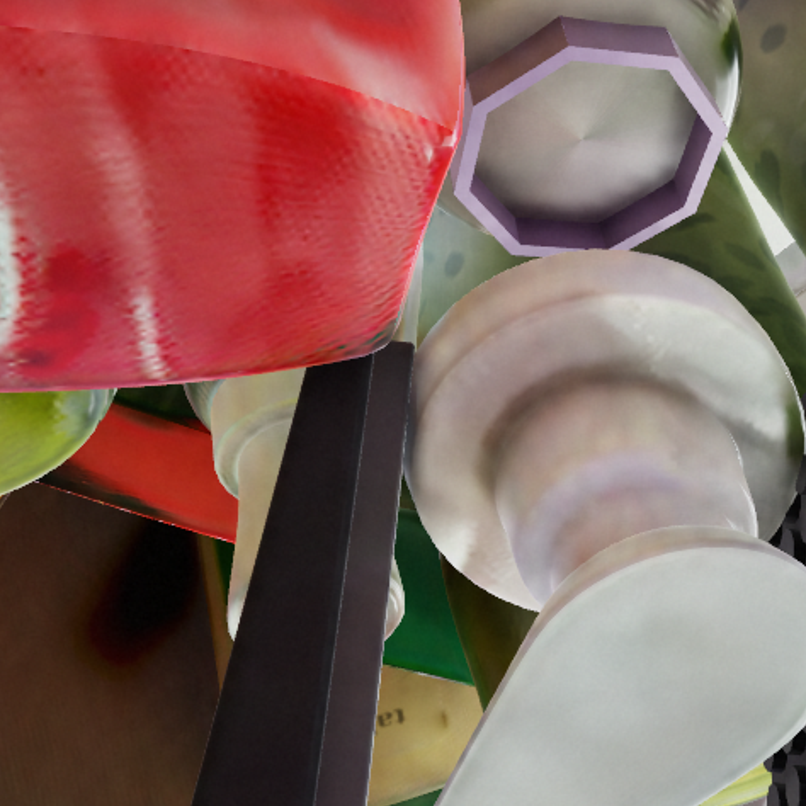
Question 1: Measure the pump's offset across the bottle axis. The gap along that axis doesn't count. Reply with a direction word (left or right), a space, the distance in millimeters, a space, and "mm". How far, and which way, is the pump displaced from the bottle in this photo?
left 5.9 mm

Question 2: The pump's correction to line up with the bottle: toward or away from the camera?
Toward

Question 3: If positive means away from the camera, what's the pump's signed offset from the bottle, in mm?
+4.7 mm

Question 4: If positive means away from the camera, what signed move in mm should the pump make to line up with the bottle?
-4.7 mm

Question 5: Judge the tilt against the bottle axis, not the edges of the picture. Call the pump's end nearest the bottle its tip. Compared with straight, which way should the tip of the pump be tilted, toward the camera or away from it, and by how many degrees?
Toward the camera, 14.2°
